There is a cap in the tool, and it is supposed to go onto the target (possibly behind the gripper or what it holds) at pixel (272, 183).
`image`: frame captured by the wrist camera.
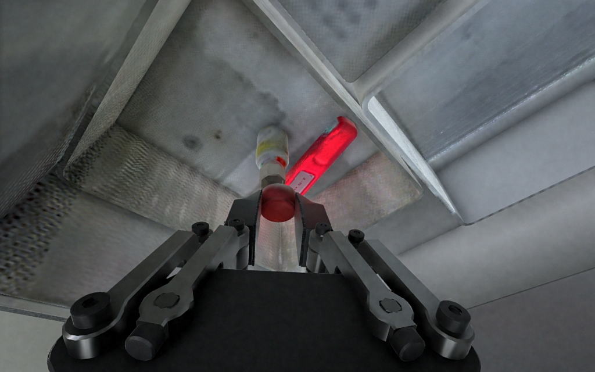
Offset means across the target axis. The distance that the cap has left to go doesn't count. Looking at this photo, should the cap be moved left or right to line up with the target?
It should be moved left.
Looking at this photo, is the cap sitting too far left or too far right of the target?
It's sitting too far right.
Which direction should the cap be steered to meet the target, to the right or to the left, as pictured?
It should be steered to the left.
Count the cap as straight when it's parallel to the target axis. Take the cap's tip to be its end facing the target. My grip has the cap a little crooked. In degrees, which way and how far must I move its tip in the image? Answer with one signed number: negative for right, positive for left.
4°
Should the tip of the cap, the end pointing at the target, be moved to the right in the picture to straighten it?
No
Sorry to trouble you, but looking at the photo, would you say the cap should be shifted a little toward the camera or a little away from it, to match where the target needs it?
toward
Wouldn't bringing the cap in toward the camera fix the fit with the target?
Yes
